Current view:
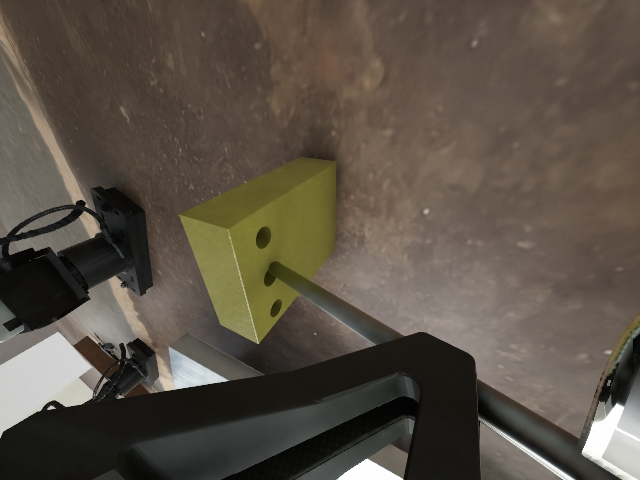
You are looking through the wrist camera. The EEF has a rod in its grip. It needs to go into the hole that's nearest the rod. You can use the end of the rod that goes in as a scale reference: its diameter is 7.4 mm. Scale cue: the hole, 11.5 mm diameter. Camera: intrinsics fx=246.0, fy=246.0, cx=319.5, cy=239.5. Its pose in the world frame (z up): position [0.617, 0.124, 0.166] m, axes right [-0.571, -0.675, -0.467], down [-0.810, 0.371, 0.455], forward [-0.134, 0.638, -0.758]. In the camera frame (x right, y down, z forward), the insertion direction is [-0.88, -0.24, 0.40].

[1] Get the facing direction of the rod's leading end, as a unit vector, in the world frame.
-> [0.39, 0.82, -0.41]

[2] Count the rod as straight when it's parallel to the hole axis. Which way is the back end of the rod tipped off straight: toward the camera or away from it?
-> The back end is tipped toward the camera.

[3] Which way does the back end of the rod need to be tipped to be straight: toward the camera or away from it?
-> The back end needs to be tipped away from the camera.

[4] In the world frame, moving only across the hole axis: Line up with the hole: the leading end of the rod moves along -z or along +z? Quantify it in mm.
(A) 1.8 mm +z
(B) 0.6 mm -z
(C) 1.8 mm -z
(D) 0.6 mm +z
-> A

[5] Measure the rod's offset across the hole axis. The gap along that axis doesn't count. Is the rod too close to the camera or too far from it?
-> Too close

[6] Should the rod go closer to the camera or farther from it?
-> Farther

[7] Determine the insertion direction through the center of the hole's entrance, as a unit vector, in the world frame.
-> [0.64, 0.76, 0.00]
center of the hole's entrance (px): [270, 276]
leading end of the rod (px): [273, 267]
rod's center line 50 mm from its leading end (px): [332, 304]
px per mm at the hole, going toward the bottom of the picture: 1.9
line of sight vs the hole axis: 58.2 degrees
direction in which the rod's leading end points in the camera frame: [-0.59, -0.20, 0.78]
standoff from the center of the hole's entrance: 1.5 mm
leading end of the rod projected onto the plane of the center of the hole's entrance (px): [271, 266]
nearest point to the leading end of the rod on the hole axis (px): [272, 277]
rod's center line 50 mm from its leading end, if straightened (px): [362, 298]
